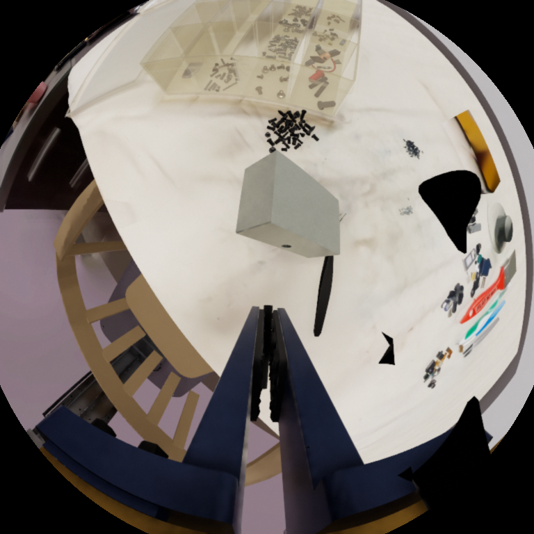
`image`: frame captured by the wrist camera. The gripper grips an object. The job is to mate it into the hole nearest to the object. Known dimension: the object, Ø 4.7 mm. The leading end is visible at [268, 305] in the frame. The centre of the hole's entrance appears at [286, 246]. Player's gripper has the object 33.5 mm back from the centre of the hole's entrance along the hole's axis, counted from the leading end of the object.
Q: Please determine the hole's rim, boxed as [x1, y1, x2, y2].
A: [281, 244, 291, 247]
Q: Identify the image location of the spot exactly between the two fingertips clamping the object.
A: [266, 332]
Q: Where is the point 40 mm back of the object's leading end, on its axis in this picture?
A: [263, 379]
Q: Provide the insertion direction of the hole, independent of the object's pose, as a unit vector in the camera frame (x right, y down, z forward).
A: [0.08, -0.98, 0.16]
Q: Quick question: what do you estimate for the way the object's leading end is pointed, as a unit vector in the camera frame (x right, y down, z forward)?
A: [0.07, -0.97, 0.25]
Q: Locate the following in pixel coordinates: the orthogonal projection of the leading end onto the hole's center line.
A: [282, 306]
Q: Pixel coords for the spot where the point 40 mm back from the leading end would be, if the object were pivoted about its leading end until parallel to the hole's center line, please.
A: [262, 376]
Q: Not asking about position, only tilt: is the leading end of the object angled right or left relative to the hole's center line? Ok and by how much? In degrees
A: Left, 1°
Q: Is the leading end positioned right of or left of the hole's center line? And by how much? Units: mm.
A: Left, 7.4 mm
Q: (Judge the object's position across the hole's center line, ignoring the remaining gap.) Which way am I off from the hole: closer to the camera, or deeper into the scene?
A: Closer to the camera.
